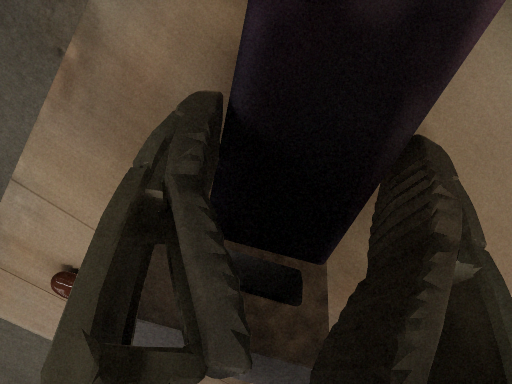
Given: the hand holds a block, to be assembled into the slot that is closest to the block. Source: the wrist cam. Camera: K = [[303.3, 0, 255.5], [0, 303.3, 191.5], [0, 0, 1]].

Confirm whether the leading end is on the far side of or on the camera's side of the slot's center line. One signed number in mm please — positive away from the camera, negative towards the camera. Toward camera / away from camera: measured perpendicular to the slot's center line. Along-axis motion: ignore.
14

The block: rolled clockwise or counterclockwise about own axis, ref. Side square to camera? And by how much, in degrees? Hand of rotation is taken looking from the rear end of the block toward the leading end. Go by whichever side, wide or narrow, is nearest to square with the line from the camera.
counterclockwise, 10.7°

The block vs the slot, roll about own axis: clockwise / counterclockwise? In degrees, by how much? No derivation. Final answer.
counterclockwise, 1.0°

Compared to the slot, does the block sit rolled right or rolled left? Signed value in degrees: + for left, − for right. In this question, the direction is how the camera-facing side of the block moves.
-1.0

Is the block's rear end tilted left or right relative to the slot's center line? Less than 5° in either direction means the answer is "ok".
ok

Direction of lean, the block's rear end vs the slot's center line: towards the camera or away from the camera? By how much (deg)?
towards, 1.4°

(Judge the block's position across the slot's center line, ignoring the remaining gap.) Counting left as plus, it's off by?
-4 mm

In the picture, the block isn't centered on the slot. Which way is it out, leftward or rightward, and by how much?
Rightward, 4 mm

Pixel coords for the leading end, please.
[265, 236]

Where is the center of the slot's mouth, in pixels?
[243, 271]

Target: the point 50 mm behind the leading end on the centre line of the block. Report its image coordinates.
[297, 161]

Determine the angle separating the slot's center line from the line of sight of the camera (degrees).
35.6°

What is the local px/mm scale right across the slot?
1.9

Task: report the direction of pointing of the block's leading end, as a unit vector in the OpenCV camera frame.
[-0.24, 0.71, 0.66]

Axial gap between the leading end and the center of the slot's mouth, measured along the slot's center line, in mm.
15 mm

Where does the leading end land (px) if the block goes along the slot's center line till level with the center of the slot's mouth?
[258, 254]

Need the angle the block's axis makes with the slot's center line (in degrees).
1.4°
